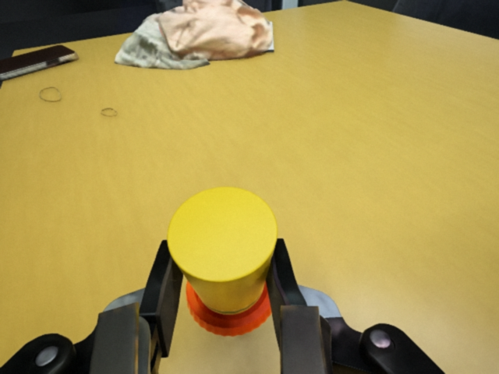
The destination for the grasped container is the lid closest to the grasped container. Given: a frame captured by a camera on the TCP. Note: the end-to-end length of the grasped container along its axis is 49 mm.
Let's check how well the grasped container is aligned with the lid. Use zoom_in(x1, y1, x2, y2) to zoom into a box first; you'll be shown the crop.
zoom_in(130, 184, 320, 374)
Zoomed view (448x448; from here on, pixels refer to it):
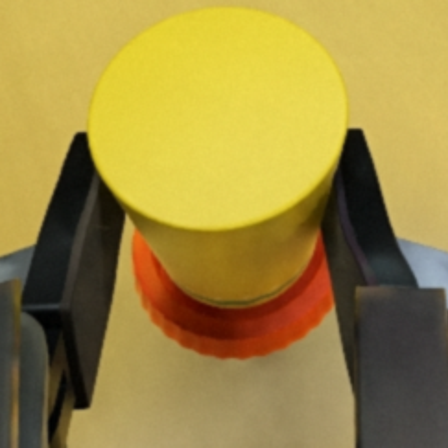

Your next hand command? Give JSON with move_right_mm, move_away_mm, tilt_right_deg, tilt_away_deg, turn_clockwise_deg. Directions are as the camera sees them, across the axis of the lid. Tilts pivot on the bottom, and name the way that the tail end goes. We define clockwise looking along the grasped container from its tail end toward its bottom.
{"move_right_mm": 0.2, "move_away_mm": 2.6, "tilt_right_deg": 0, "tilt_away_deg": 7, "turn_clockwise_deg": 0}
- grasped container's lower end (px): (237, 225)
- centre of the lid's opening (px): (239, 231)
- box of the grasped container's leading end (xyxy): [157, 153, 317, 309]
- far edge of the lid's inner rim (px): (228, 159)
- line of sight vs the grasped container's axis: 23°
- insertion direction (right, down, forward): [0.03, 0.73, 0.68]
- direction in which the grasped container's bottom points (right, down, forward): [0.01, 0.64, 0.76]
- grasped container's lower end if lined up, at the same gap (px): (236, 215)
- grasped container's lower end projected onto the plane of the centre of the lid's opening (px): (239, 241)
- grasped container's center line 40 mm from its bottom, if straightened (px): (220, 108)
